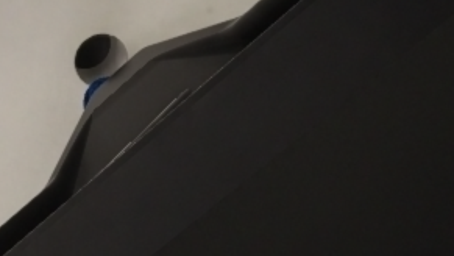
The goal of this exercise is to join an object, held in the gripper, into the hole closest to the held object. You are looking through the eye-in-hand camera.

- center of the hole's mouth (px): (102, 60)
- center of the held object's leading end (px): (106, 102)
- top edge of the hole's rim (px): (101, 34)
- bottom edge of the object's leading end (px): (107, 127)
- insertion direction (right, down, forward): [-0.24, -0.16, 0.96]
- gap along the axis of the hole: 0.0068 m
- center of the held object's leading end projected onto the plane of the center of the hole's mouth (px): (97, 91)

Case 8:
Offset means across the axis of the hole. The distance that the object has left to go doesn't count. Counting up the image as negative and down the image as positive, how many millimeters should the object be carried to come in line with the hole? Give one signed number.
-5.2 mm

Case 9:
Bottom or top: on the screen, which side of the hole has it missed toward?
bottom
